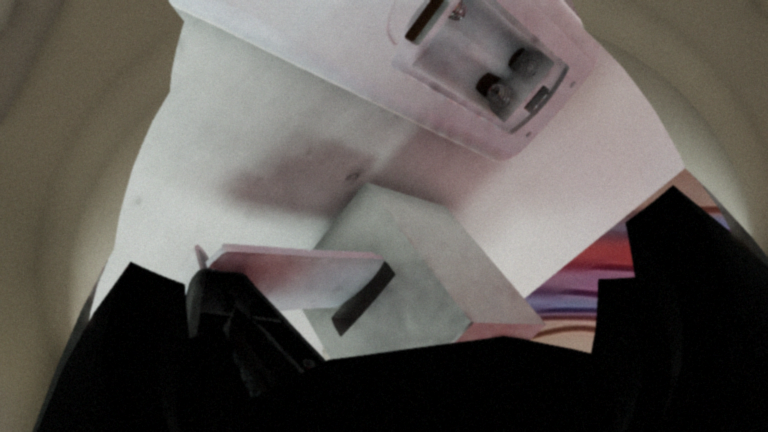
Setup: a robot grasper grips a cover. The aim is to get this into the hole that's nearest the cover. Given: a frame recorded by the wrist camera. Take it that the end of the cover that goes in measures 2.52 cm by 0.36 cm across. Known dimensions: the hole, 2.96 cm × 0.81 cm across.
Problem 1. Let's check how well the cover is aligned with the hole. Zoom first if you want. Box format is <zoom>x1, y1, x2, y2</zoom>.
<zoom>200, 110, 510, 420</zoom>
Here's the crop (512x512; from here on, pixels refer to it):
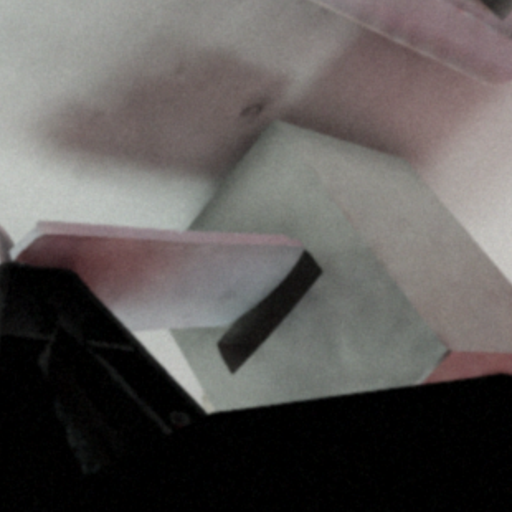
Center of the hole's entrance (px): (267, 310)
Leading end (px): (272, 283)
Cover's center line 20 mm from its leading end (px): (198, 282)
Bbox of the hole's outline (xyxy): [214, 242, 324, 377]
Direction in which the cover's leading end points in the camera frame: [0.63, 0.09, 0.77]
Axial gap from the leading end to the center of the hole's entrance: 0.0016 m
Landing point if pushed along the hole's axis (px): (277, 283)
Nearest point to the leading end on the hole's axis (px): (262, 310)
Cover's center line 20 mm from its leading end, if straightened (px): (199, 275)
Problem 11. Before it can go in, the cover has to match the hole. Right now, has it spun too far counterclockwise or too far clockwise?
clockwise
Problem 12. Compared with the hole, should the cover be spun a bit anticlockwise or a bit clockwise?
anticlockwise
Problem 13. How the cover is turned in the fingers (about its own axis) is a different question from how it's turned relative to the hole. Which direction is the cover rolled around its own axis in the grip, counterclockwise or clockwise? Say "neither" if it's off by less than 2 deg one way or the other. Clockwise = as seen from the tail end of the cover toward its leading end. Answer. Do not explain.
Clockwise
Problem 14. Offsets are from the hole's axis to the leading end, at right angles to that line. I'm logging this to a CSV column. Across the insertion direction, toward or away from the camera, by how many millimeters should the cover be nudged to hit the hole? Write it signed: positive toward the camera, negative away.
-2.0
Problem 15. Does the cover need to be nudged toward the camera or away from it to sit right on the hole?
Away from it
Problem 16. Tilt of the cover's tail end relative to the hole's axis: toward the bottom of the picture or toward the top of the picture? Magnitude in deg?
4 deg down
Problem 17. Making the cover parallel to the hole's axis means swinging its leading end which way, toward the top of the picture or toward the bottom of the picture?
Down
